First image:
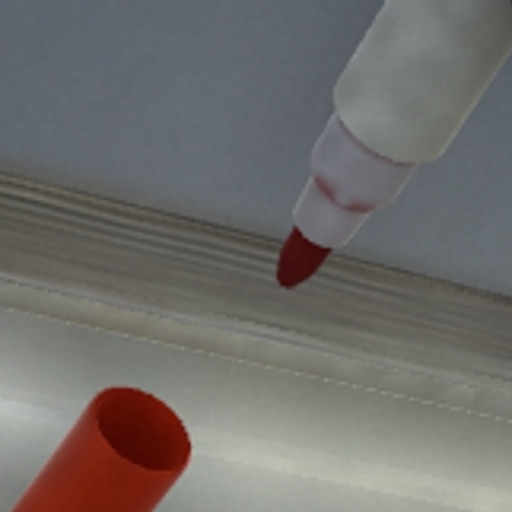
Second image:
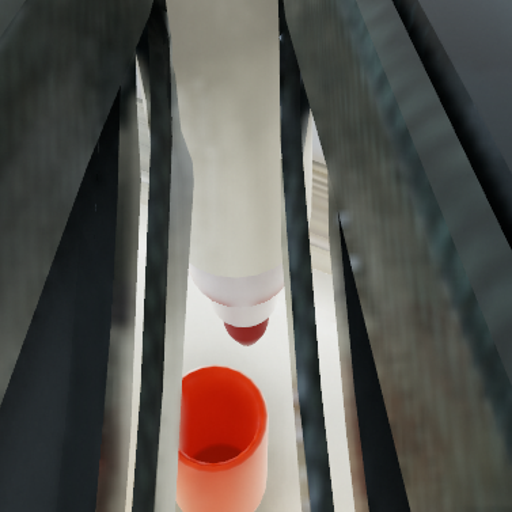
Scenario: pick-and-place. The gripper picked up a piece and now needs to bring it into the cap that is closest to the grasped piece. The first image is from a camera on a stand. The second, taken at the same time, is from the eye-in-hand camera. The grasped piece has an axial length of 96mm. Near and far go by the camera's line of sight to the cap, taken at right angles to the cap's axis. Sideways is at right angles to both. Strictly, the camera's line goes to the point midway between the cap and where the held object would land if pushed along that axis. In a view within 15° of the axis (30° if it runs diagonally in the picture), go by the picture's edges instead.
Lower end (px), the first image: (283, 284)
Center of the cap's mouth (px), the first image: (141, 429)
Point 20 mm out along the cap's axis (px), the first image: (248, 293)
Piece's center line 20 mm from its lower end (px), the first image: (386, 122)
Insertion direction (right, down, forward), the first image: [-0.51, 0.59, 0.62]
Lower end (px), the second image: (247, 338)
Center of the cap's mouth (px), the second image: (213, 416)
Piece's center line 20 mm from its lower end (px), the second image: (237, 215)
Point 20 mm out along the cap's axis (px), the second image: (204, 340)
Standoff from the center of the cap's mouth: 20.7 mm
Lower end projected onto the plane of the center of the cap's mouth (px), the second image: (251, 416)
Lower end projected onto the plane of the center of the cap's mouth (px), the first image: (172, 425)

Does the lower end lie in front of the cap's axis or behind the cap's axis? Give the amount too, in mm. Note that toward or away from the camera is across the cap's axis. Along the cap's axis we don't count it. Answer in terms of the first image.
3.2 mm behind

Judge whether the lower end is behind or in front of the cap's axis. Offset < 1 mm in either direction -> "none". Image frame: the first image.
Behind

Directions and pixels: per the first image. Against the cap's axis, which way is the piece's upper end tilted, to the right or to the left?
Left

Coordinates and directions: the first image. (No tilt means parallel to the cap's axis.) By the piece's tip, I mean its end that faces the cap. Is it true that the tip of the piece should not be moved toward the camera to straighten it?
Yes

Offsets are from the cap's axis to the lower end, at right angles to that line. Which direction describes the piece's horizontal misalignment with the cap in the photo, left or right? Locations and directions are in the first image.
Right

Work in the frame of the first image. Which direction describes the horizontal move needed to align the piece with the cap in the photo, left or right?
Left

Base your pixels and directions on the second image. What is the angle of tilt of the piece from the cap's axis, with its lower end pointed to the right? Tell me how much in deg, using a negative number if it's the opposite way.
0
